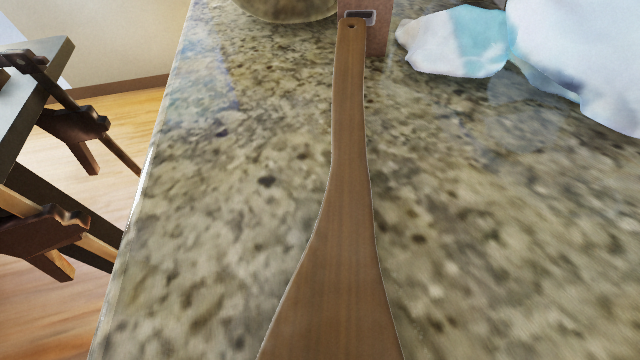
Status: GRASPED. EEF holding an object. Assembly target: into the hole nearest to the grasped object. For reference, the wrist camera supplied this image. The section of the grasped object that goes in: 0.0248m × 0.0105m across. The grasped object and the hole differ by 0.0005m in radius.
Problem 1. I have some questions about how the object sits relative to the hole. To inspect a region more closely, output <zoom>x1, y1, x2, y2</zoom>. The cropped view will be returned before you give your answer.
<zoom>300, 0, 400, 100</zoom>
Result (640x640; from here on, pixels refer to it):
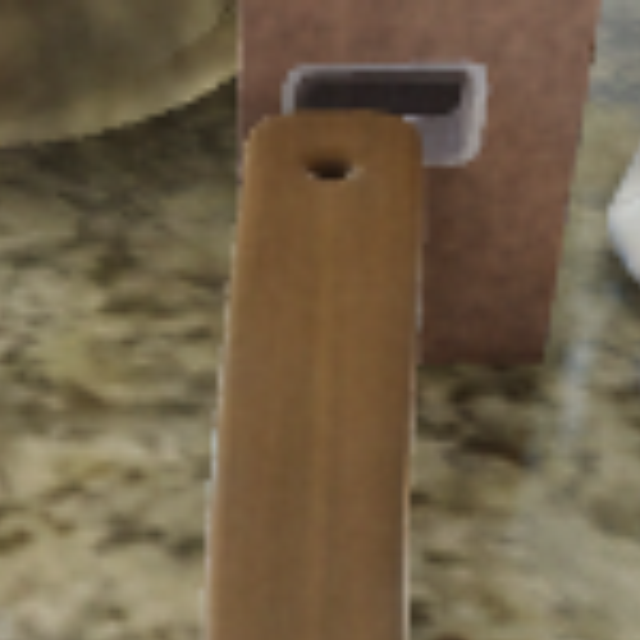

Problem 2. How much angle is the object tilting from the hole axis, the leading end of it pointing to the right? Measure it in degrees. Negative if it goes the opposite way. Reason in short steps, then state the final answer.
Leading end at (332, 143)
50 mm back along its center line: (326, 326)
If it were straight, that would be at (332, 294)
The difference has a component of 6.7 px to the left
At about 8.16 px/mm, that's 6.7 / 8.16 = 0.8 mm
Its rear end leans asin(0.8 / 50) = 1° that way, so its leading end points to the right
Final answer: +1

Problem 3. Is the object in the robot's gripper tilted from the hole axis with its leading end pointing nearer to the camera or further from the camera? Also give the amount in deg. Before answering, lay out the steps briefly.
Leading end at (332, 143)
50 mm back along its center line: (326, 326)
If it were straight, that would be at (332, 294)
The difference has a component of 32.0 px further from the camera
At about 8.46 px/mm, that's 32.0 / 8.46 = 3.8 mm
Its rear end leans asin(3.8 / 50) = 4° that way, so its leading end points nearer to the camera
Final answer: 4 deg nearer
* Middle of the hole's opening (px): (382, 116)
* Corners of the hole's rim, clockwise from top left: (294, 72), (477, 67), (467, 159), (292, 163)
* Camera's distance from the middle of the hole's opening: 26.8 cm
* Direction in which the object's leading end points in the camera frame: [0.09, -0.83, 0.55]

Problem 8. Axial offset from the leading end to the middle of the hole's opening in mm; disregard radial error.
Unclear from this far: probably 1 to 29 mm. A closer look would help.
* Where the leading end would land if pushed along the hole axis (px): (333, 128)
